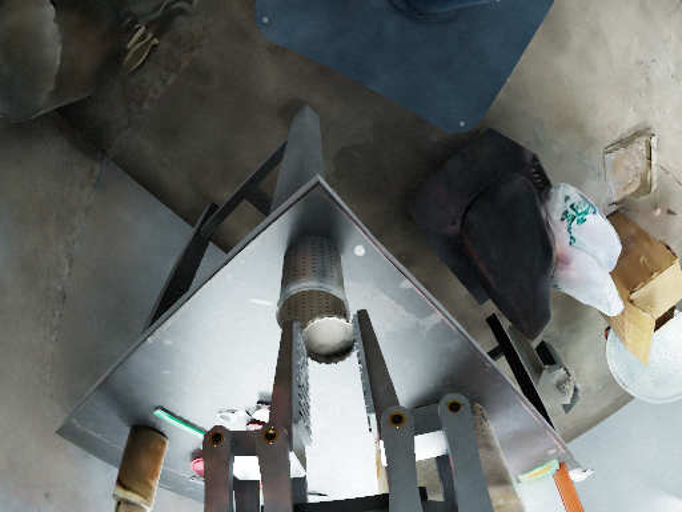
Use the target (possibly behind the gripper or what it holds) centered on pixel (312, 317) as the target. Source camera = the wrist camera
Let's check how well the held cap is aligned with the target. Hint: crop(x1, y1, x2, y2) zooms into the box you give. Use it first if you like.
crop(250, 210, 450, 410)
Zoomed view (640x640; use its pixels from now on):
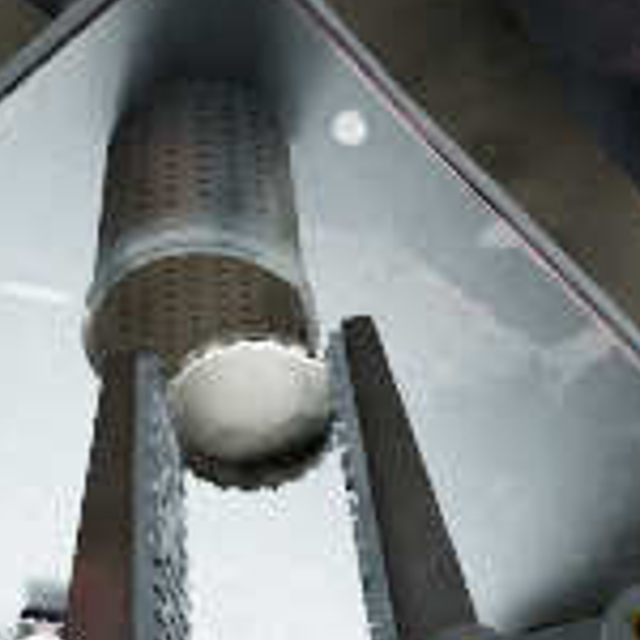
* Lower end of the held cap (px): (250, 395)

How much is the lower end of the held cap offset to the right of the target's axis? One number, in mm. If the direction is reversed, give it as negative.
7.5

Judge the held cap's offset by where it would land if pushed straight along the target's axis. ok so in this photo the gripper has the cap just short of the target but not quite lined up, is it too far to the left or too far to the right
too far to the right
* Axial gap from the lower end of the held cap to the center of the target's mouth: 10.8 mm
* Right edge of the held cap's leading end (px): (334, 392)
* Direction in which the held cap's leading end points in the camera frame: [-0.07, -0.42, 0.90]

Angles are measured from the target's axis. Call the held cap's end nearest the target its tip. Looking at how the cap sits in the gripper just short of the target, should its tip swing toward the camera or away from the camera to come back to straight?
Its tip should swing 8° toward the camera.

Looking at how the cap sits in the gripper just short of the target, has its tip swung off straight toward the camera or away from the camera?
Its tip has swung 8° away from the camera.
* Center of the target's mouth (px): (200, 342)

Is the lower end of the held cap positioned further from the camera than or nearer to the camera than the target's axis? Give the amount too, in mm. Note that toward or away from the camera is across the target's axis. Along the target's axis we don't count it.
Further, 1.4 mm

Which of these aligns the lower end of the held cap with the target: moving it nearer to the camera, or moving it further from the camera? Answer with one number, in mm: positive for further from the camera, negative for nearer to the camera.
-1.4
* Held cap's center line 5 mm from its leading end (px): (252, 416)
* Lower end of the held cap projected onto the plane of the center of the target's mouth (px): (247, 347)
